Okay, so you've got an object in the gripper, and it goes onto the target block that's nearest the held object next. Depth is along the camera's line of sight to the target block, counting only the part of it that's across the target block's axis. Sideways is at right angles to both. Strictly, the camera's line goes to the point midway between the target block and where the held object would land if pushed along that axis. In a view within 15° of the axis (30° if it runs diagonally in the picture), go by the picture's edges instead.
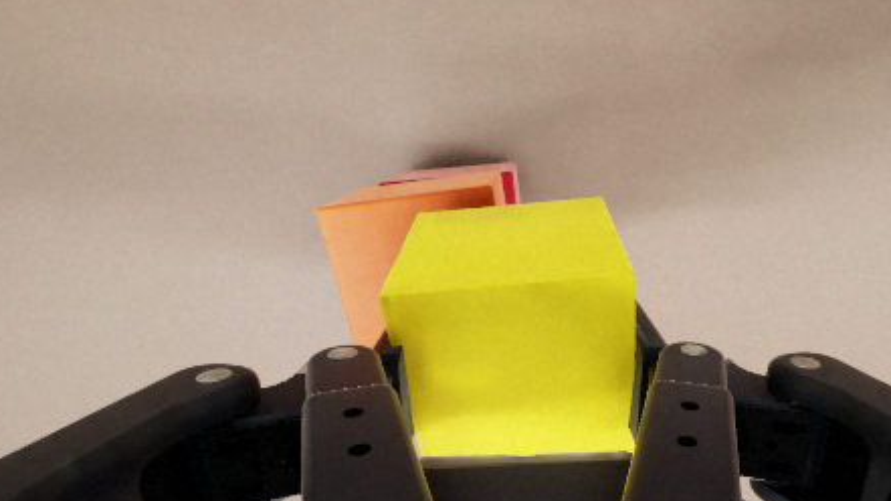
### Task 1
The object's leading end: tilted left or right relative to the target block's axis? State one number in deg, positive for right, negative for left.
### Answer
-4.0

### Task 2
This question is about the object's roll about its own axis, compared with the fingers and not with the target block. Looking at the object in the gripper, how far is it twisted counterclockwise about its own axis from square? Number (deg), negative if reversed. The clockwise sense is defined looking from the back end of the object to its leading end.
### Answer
+6.2

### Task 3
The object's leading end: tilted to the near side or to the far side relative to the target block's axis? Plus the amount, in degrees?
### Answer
Near side, 8.9 deg

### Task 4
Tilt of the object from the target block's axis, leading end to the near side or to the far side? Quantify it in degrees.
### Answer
Near side, 8.9 deg

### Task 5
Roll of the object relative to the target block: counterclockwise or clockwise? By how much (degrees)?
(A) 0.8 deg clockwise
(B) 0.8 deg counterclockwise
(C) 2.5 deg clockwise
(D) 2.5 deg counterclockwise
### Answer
C

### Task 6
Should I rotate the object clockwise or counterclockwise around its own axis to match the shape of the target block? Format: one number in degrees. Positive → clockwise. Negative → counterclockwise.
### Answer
-2.5

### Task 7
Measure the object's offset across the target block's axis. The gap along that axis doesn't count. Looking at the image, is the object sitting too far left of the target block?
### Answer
No

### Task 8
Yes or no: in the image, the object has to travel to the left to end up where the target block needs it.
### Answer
Yes
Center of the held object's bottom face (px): [520, 287]
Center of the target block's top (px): [422, 282]
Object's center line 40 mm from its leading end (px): [521, 366]
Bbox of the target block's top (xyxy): [312, 183, 520, 370]
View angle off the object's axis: 25.8 deg
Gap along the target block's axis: 6.2 mm
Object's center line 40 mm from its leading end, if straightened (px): [518, 339]
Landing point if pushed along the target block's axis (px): [520, 281]
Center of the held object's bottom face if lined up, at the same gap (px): [418, 288]
